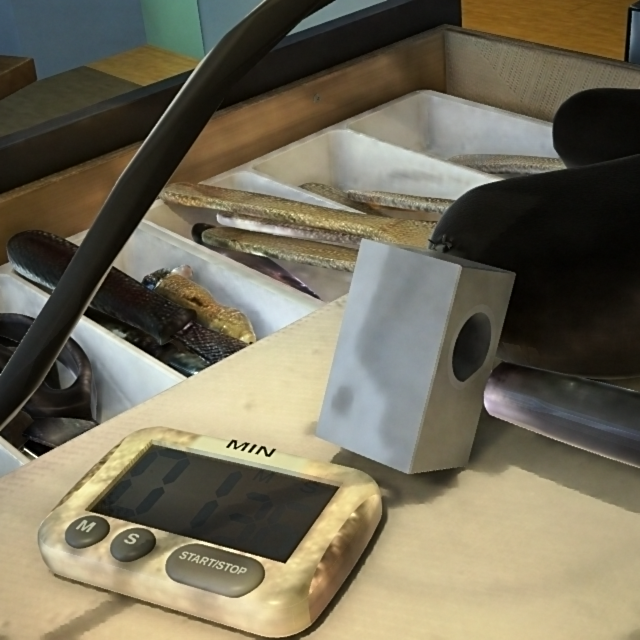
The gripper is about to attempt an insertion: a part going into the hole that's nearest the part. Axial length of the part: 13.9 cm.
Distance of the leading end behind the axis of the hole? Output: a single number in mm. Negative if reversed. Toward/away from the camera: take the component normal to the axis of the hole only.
4

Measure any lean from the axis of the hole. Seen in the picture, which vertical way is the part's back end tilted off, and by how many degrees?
Up, 2°

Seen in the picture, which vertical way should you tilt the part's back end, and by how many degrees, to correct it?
Down, 2°

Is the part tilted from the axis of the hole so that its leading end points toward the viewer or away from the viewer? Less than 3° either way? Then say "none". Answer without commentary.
none
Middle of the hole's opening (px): x=472, y=347
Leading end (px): x=496, y=387
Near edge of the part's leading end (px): x=484, y=383
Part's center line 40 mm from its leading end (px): x=630, y=426
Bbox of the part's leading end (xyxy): [482, 360, 511, 414]
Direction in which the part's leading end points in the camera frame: [-0.78, -0.22, 0.59]

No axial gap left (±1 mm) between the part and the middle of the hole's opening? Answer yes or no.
No
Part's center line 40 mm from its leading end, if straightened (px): x=629, y=432
